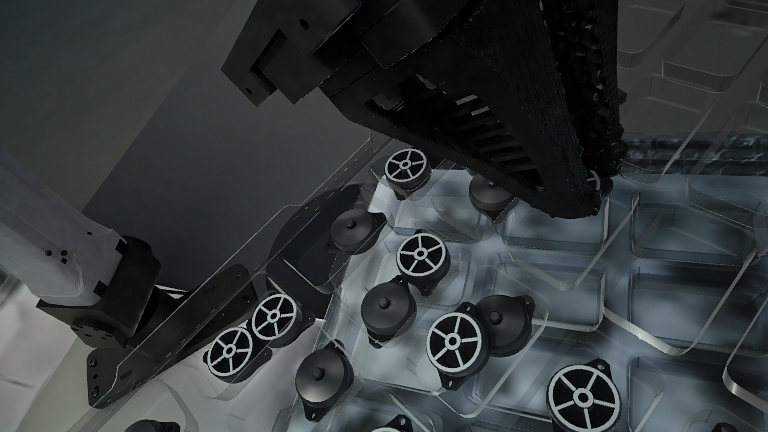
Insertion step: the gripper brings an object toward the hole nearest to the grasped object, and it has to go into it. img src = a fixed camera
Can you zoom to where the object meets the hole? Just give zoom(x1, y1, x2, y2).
zoom(410, 60, 680, 330)
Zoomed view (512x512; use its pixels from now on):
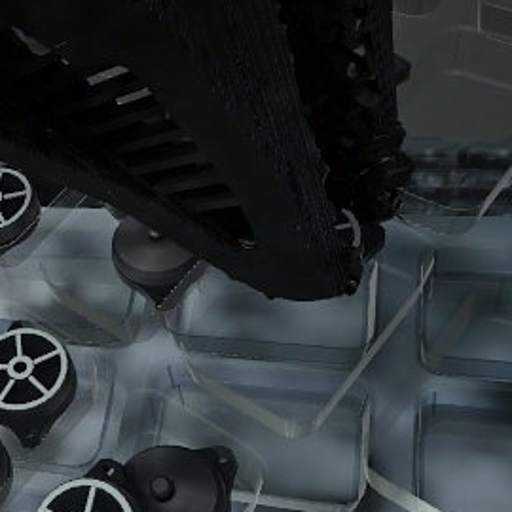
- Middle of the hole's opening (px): (305, 299)
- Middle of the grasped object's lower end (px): (302, 256)
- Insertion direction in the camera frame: [0.29, 0.56, 0.78]
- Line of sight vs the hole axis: 34°
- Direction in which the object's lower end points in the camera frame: [0.26, 0.55, 0.79]
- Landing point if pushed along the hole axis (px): (302, 260)

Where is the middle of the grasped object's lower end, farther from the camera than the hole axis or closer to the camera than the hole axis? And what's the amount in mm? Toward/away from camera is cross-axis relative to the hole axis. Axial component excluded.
Farther, 8.3 mm

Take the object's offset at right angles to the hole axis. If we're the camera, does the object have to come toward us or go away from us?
toward us

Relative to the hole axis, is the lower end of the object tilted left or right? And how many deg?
Left, 2°

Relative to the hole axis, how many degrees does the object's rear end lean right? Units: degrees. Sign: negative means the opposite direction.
2
